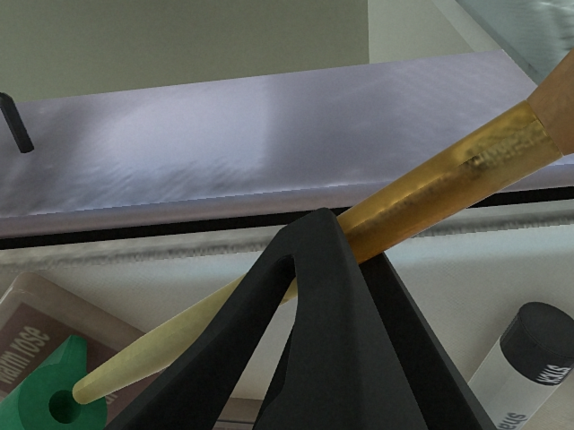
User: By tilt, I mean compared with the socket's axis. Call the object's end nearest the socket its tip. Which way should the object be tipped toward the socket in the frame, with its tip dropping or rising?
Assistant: dropping

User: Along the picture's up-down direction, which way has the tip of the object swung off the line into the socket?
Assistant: Upward

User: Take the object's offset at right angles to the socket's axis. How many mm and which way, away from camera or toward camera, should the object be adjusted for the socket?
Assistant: 2 mm toward the camera.

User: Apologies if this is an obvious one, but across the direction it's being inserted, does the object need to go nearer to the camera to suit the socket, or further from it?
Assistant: nearer

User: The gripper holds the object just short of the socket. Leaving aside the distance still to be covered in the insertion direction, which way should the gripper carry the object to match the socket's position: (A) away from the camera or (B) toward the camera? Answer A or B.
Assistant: B
